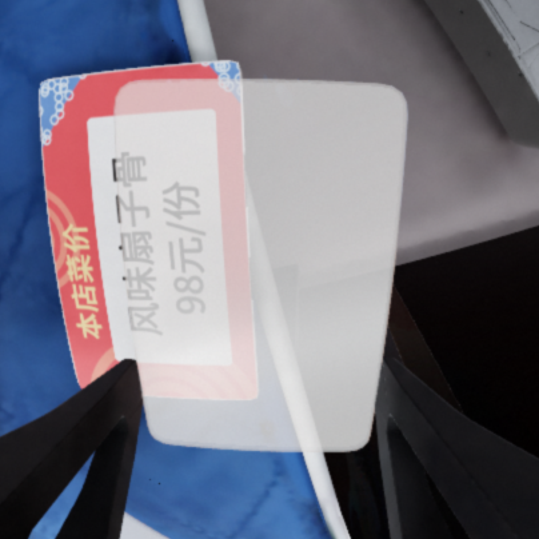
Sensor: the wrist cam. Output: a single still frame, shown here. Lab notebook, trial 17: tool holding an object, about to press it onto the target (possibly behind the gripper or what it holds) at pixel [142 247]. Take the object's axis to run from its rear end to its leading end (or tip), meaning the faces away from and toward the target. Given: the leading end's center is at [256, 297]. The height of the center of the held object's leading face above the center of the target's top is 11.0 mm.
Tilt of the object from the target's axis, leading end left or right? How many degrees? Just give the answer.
Left, 2°
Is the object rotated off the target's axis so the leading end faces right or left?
Left
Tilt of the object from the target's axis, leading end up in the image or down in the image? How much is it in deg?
Up, 6°
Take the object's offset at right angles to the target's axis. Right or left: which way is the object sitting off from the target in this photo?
right
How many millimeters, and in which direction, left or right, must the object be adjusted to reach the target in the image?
30 mm, left
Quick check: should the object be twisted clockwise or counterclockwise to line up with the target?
counterclockwise
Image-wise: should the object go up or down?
Up
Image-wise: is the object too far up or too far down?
Too far down
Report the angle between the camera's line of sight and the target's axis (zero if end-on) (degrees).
25°
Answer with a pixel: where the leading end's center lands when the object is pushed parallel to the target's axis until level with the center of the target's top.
[261, 281]
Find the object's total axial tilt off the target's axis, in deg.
6°
